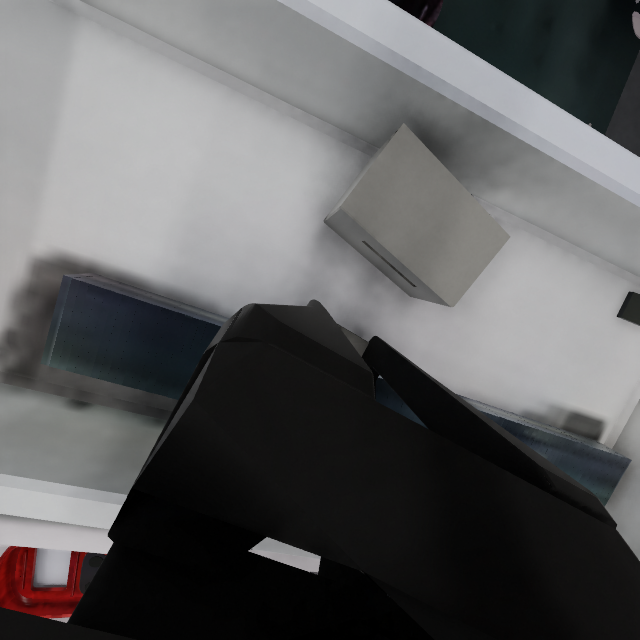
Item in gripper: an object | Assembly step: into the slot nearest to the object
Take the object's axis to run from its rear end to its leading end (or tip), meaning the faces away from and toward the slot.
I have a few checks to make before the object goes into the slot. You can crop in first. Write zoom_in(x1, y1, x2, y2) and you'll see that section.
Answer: zoom_in(290, 180, 490, 380)
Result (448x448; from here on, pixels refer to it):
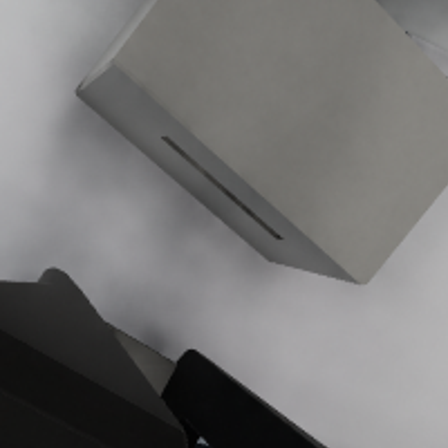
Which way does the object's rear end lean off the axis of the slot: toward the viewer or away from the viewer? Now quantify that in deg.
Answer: toward, 7°
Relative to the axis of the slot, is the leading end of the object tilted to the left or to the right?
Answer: left
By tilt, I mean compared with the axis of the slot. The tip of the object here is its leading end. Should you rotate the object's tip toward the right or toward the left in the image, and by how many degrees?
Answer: Toward the right, 8°
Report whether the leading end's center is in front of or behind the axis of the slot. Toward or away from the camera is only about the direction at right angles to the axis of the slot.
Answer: behind
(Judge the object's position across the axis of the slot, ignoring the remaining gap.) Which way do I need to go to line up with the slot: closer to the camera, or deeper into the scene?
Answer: Closer to the camera.
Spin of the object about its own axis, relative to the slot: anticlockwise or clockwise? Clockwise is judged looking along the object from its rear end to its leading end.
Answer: anticlockwise
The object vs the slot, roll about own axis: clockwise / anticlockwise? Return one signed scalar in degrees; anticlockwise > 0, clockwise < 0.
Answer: 12
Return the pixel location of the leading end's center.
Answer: (113, 326)
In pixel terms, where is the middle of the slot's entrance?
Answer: (223, 189)
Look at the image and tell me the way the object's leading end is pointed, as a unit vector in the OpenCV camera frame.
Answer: [0.50, -0.86, 0.07]
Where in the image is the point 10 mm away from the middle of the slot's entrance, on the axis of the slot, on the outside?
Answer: (188, 234)
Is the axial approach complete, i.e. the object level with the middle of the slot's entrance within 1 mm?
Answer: no
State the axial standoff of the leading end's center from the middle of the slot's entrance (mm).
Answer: 31.4 mm
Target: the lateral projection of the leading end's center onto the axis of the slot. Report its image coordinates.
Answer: (114, 328)
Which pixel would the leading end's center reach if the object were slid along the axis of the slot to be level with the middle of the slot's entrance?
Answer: (220, 191)
